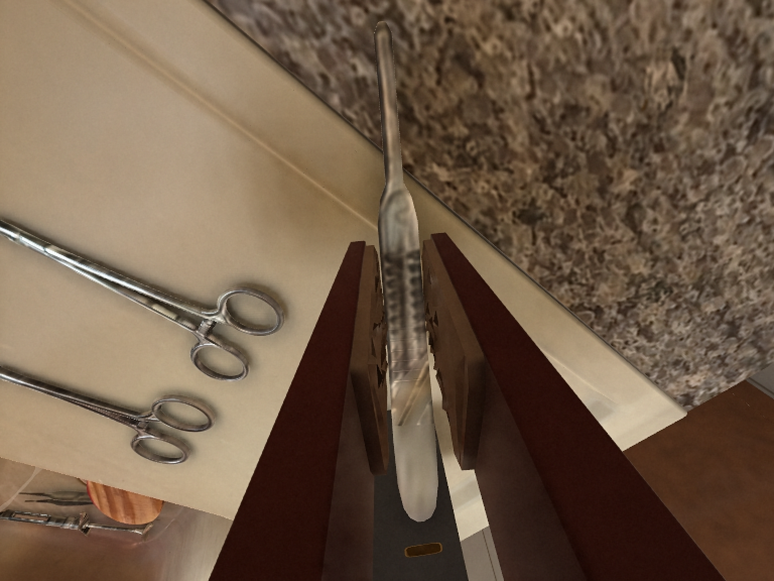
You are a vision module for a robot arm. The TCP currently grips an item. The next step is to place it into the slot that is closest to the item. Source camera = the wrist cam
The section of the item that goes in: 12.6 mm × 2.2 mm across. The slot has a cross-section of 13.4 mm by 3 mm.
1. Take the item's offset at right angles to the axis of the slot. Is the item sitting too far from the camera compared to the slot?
No
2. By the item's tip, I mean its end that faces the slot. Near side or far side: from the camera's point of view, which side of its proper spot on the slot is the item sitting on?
Near side
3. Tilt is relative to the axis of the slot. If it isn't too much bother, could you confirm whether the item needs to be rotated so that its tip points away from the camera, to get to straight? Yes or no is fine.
Yes
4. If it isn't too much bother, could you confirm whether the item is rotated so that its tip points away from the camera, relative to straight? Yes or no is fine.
No
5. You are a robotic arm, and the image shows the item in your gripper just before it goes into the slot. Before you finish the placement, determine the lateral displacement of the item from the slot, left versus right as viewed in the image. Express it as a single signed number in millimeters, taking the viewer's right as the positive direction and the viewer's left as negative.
+2.4 mm
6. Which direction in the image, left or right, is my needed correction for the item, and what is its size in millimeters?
Left, 2.4 mm
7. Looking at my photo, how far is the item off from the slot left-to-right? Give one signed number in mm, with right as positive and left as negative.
+2.4 mm
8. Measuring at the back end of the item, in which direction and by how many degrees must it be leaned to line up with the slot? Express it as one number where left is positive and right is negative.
+10°
